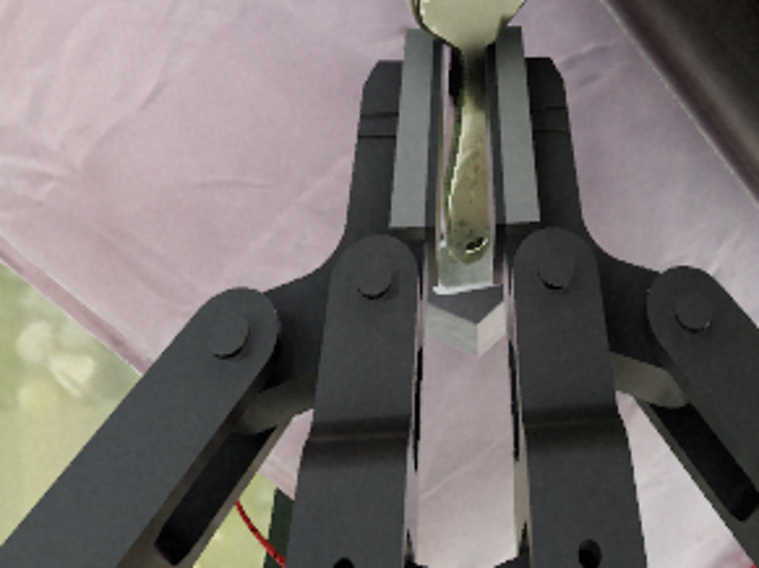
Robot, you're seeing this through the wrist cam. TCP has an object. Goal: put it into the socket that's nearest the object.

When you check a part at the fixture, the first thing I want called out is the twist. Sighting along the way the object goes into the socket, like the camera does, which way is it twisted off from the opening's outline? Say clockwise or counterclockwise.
counterclockwise
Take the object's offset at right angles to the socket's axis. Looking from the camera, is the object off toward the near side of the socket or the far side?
Far side
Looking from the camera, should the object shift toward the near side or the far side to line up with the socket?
Near side
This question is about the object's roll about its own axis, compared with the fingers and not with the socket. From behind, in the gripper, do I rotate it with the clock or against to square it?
with
